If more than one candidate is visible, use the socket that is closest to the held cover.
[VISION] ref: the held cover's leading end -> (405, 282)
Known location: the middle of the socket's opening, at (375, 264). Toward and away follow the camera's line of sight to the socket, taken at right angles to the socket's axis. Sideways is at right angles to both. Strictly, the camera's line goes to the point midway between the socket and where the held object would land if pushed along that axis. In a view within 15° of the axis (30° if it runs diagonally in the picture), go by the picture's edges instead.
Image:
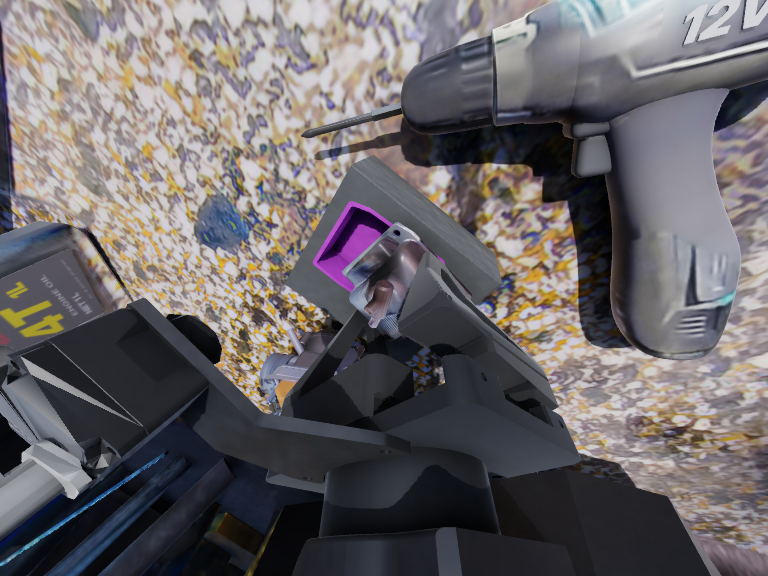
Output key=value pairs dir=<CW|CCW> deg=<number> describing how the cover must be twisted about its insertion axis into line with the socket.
dir=CCW deg=10

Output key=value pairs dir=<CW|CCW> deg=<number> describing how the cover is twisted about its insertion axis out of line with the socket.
dir=CW deg=10

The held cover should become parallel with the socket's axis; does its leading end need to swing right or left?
Left

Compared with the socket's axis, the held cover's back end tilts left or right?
Left

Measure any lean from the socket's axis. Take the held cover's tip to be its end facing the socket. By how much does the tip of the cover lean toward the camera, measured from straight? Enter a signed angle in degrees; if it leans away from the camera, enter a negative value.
-2°

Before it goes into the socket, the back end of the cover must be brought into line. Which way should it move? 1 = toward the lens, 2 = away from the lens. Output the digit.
2

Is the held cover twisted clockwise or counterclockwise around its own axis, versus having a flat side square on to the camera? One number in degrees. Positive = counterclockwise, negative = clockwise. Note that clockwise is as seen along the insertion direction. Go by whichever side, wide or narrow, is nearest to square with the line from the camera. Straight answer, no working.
-24

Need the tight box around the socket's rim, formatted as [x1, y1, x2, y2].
[315, 197, 442, 317]

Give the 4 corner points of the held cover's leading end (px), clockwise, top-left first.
(343, 269), (404, 214), (475, 297), (406, 337)

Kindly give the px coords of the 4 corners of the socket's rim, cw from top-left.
(356, 197), (442, 264), (389, 317), (315, 264)

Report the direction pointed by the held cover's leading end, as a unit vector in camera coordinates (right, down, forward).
[0.29, -0.45, 0.84]

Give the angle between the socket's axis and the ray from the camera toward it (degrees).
31

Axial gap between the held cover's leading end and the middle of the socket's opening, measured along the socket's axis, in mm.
9 mm

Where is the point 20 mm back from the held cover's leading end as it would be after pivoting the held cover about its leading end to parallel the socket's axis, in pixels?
(400, 299)

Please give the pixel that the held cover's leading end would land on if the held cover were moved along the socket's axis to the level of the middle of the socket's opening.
(407, 276)
